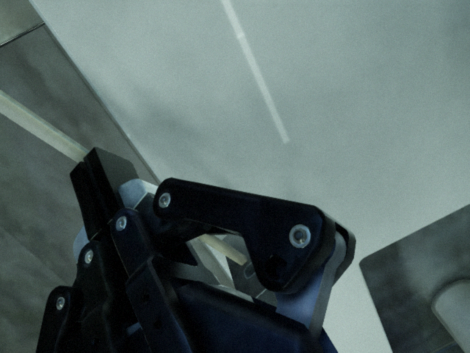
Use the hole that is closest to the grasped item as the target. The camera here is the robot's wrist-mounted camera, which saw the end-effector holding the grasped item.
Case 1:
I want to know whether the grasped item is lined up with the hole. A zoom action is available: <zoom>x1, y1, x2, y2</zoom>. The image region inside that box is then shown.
<zoom>200, 220, 300, 320</zoom>
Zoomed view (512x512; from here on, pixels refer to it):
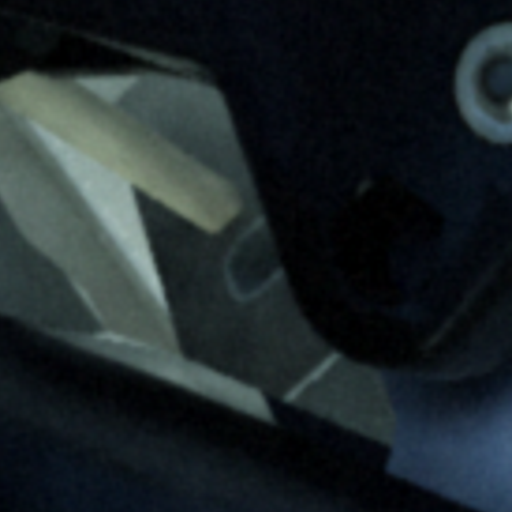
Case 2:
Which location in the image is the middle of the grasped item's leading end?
(222, 209)
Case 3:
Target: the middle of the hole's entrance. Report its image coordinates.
(259, 255)
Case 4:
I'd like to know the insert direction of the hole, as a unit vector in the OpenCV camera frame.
[0.70, 0.50, 0.51]
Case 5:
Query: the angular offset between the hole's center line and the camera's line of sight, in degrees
50°
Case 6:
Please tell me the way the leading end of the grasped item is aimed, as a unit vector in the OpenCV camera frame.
[0.66, 0.54, 0.52]
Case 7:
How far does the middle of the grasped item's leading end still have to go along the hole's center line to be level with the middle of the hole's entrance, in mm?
3.7 mm
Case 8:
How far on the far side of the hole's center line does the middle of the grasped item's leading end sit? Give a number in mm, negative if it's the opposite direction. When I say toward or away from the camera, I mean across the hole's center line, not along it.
+4.9
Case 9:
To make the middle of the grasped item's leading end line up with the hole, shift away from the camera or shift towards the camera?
Towards
